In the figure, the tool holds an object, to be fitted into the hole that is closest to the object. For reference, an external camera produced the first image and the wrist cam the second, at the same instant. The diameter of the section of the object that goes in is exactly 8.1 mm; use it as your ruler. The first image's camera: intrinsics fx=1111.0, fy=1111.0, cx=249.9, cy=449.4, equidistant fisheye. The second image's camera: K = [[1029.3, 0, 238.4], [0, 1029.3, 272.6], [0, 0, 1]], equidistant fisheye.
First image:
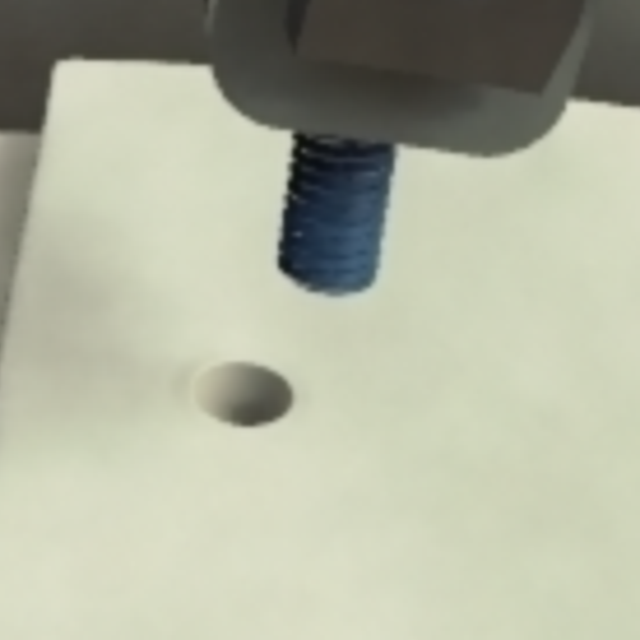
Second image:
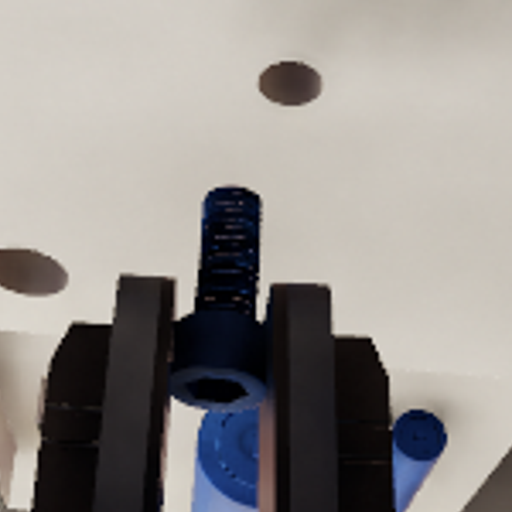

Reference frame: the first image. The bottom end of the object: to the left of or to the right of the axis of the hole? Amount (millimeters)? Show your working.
Leading end at [326, 271], hole at [242, 391]
Gap along the axis ≈ 17.7 mm
Pushed straight in, it lands at [297, 440]
Its miss has a component of 61.7 px to the right
Scale that way ≈ 11.2 px/mm
Offset = 61.7 / 11.2 = 5.5 mm
So: 5.5 mm right
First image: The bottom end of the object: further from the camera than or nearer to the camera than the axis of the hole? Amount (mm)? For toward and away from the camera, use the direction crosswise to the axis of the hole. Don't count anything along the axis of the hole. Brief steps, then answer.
The first image: leading end at [326, 271], hole at [242, 391]
The second image: leading end at [232, 200], hole at [290, 84]
Let g be the gap along the axis, d the offset away from the first image's camera, and s the offset to the right in the first image
s ≈ 5.5 mm
In the first image it looks 10.1 mm out along the axis: 0.78 g + 0.63 d - 0.02 s = 10.1
In the second image it looks -6.7 mm across the axis (right is positive): 0.97 d - 0.24 s = -6.7
Solving: g = 17.6 mm, d = -5.5 mm
So: 5.5 mm nearer
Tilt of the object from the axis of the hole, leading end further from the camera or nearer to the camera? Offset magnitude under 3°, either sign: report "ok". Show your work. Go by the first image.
Leading end at [326, 271]
10 mm back along its center line: [344, 156]
If it were straight, that would be at [345, 157]
The difference has a component of 0.8 px further from the camera
At about 6.07 px/mm, that's 0.8 / 6.07 = 0.1 mm
Its rear end leans asin(0.1 / 10) = 1° that way, so its leading end points nearer to the camera
So: ok
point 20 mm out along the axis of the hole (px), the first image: [265, 201]
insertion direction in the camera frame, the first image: [-0.10, 0.74, 0.67]
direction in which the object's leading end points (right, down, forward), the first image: [-0.09, 0.75, 0.66]
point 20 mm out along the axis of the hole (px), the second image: [283, 199]
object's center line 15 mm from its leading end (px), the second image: [224, 297]
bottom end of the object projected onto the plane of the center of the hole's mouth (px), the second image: [242, 100]
